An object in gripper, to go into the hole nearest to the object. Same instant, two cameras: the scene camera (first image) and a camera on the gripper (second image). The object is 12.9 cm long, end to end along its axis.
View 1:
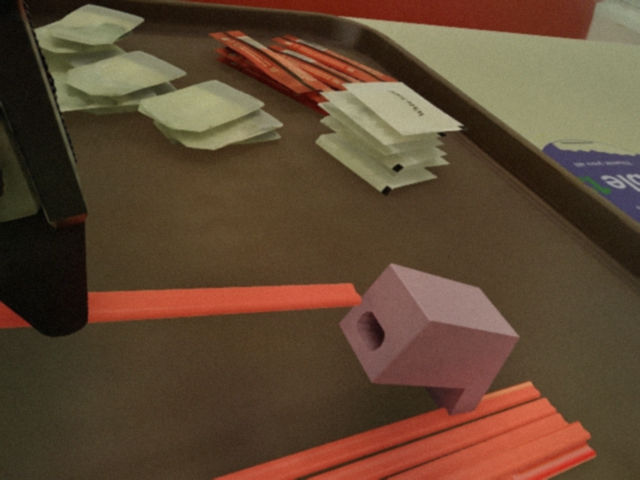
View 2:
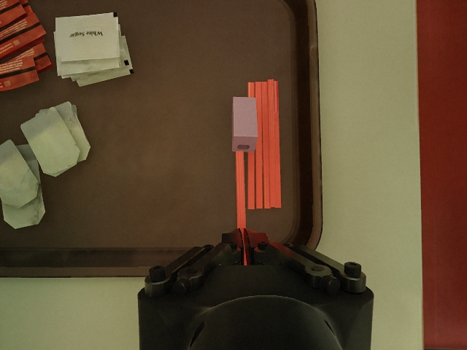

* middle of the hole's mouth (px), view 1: (370, 330)
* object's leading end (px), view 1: (354, 294)
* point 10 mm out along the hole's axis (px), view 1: (343, 326)
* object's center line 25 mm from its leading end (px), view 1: (265, 298)
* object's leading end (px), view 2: (239, 151)
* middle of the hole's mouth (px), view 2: (243, 147)
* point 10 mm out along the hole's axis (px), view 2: (243, 156)
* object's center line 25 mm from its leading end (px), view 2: (240, 180)
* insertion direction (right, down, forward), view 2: [-0.01, -0.88, 0.48]
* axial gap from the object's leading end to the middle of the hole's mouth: 9.8 mm
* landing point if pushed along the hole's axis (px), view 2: (239, 142)
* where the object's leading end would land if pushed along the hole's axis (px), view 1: (380, 299)
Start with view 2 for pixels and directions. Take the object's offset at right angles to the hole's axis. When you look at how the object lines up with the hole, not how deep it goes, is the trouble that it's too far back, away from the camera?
No
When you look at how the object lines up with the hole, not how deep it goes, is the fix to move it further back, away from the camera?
Yes
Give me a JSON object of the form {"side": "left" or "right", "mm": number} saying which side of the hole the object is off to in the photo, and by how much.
{"side": "left", "mm": 3.3}
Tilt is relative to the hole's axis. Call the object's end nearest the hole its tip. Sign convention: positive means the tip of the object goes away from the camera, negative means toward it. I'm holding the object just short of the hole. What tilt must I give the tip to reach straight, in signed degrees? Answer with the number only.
14
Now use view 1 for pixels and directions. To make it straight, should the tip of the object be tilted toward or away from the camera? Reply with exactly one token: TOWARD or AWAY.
AWAY
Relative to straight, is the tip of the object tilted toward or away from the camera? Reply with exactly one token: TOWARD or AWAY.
TOWARD
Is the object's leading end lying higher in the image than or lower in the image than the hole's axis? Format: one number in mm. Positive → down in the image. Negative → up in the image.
-8.4
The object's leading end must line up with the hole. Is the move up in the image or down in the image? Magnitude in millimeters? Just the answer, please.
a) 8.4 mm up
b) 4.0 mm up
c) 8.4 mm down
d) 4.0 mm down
c
